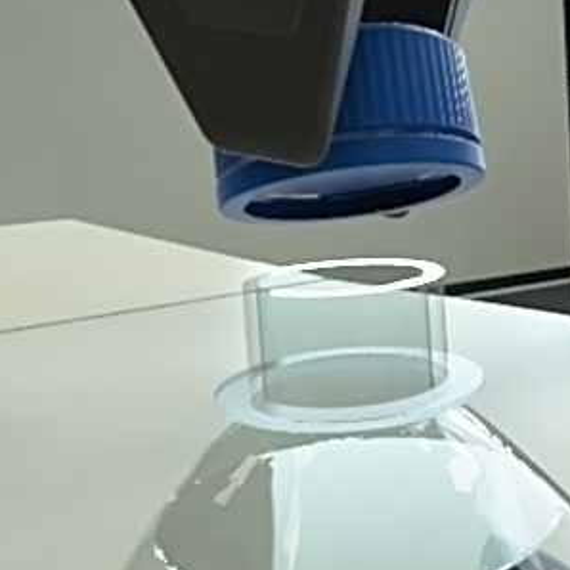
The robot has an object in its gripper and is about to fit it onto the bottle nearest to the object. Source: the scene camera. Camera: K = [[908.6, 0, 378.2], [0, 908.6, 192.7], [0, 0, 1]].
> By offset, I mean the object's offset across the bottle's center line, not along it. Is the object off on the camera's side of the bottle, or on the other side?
the camera's side
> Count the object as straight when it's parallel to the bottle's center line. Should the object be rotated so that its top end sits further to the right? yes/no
yes
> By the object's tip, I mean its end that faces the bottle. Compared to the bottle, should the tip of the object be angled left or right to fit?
Left.
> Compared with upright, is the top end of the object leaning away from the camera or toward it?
away
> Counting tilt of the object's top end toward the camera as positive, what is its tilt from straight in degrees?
-15°
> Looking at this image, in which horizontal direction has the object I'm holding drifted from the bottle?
To the right.
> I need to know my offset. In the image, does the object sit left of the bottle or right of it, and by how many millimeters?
Right of it, 2 mm
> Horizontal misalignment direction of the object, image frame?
right
